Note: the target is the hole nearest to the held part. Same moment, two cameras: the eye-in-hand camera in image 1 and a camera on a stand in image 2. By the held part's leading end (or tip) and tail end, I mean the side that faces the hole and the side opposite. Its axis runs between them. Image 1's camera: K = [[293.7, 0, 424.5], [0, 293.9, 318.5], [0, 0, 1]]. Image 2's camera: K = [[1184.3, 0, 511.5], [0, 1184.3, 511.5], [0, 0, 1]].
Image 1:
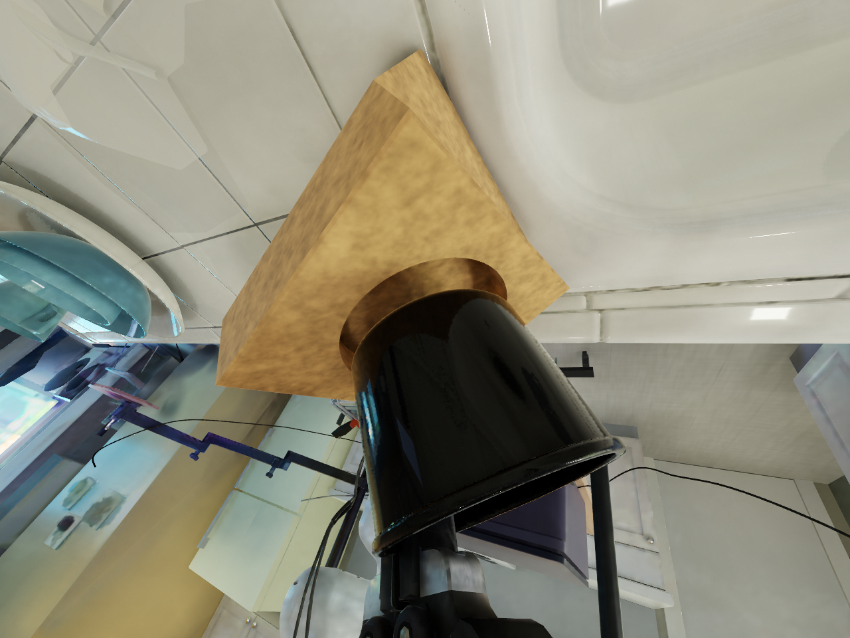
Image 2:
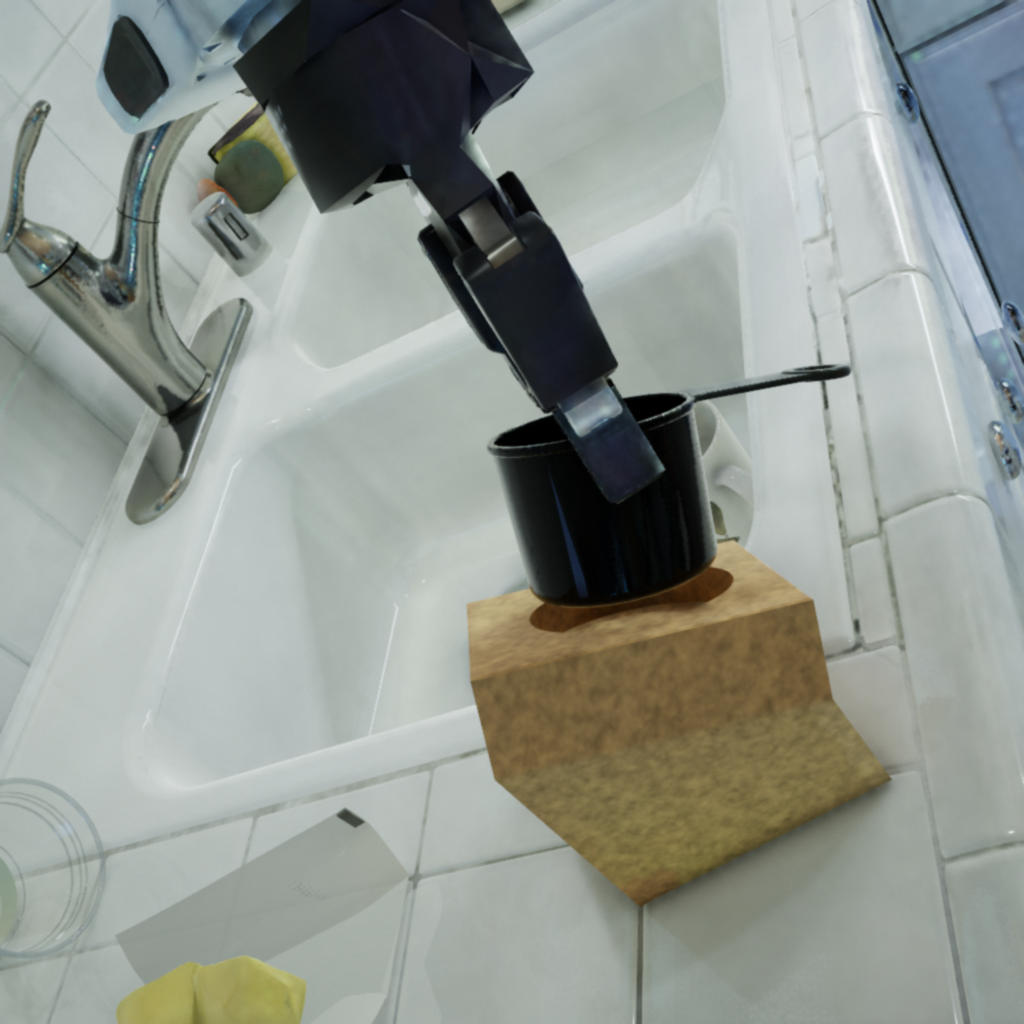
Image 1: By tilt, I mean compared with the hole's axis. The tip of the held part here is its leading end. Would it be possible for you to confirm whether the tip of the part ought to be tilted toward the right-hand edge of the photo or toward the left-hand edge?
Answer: It ought to be tilted toward the left-hand edge.

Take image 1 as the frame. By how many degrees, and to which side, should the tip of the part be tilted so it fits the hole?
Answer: 3° to the left

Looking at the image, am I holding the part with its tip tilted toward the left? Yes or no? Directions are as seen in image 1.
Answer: No
